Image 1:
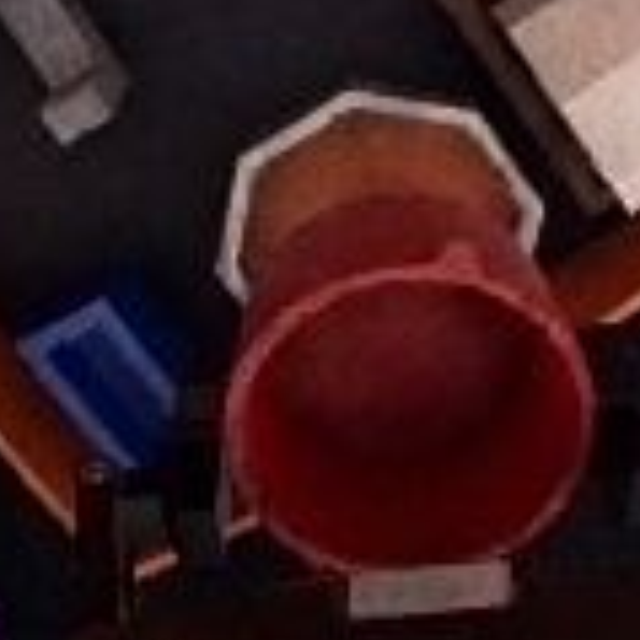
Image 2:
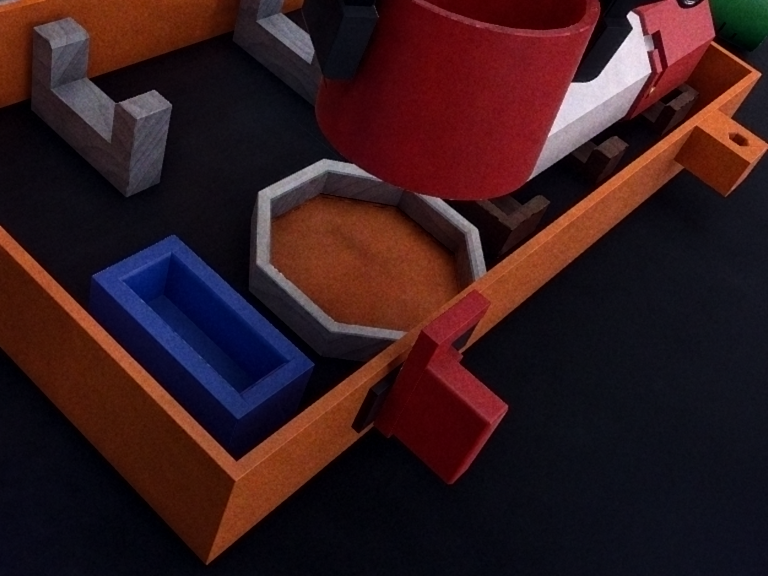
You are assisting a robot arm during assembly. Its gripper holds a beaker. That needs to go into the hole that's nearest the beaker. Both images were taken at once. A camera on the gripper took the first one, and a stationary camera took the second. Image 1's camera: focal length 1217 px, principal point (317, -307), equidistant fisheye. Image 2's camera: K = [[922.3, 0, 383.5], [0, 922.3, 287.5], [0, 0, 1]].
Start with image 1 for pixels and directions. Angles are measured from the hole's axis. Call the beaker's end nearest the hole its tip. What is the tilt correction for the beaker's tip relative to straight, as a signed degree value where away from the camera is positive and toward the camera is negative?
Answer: -5.9°
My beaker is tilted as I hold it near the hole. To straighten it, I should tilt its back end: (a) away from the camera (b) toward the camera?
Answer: a
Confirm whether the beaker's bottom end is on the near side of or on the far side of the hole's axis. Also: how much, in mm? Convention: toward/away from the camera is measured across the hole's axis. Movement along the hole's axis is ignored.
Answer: 1 mm to the far side
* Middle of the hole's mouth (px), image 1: (380, 244)
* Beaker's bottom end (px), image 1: (398, 333)
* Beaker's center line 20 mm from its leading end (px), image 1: (403, 376)
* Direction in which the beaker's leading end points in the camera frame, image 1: [0.02, 0.14, 0.99]
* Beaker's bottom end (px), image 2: (426, 130)
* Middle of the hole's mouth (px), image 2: (375, 244)
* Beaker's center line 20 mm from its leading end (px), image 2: (449, 58)
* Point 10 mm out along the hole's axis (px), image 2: (385, 219)
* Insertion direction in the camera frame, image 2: [-0.29, 0.65, 0.70]
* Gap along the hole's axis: 42 mm
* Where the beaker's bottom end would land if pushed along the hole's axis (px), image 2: (378, 246)
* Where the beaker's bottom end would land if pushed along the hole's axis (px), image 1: (384, 245)
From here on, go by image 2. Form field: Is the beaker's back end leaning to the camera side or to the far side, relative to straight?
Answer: The back end leans 4.0° to the far side.
